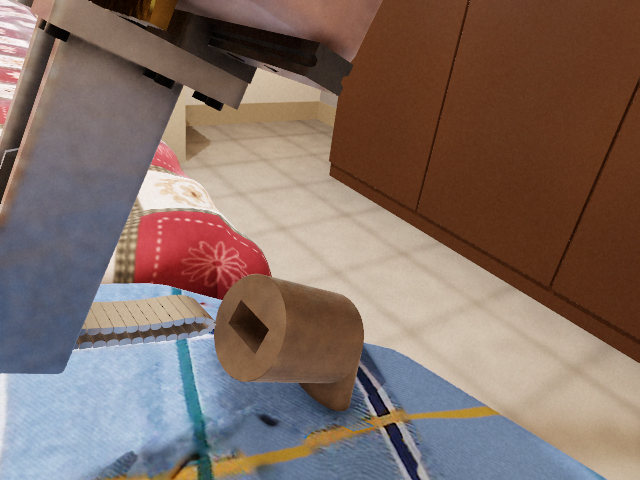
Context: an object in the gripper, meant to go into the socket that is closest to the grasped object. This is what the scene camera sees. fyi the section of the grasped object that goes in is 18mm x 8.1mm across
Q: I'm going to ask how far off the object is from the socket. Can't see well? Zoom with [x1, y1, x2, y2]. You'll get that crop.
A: [50, 150, 370, 470]
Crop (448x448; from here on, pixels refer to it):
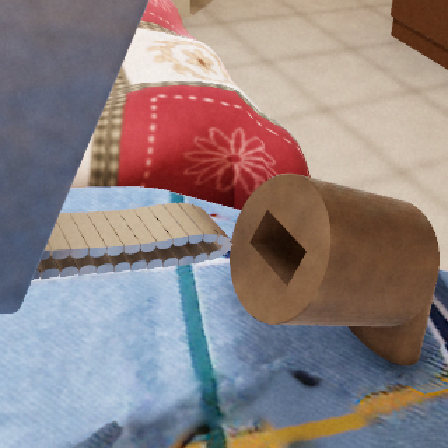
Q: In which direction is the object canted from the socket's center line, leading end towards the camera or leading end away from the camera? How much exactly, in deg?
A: 11° towards
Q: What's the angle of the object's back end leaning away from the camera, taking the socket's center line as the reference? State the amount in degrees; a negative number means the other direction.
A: +11
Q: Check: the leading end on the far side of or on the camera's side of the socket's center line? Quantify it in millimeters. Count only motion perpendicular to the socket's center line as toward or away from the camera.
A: 0 mm
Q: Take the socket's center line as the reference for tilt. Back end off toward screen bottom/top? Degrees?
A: Toward screen bottom, 11°
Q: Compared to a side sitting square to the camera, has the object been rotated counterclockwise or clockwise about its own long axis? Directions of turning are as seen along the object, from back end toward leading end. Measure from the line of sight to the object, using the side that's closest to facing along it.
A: Clockwise
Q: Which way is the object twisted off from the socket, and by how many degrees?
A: Counterclockwise, 7°
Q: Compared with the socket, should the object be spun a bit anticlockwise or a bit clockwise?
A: clockwise
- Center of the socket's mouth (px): (276, 246)
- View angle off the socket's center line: 48°
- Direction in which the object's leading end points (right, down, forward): [0.78, 0.03, 0.62]
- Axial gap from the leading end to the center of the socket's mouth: 21 mm
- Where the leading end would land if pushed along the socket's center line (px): (279, 238)
